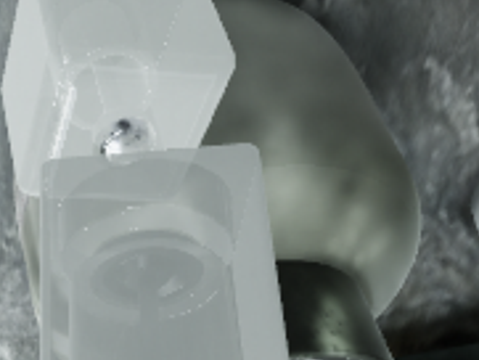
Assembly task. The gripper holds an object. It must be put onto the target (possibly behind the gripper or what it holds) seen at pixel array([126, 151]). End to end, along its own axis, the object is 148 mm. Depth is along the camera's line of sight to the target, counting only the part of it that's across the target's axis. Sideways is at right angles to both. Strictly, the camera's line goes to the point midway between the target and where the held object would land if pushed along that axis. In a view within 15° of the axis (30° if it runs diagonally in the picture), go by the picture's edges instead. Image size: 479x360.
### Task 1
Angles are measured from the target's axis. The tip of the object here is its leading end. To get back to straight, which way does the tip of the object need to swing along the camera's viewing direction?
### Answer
Away from the camera

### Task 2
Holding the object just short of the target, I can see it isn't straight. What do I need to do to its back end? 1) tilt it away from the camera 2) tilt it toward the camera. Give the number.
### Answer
2

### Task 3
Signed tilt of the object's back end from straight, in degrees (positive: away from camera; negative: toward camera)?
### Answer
+5°

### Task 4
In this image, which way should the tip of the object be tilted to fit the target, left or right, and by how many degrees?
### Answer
Left, 9 degrees

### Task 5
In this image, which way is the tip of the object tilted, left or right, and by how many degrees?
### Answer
Right, 9 degrees
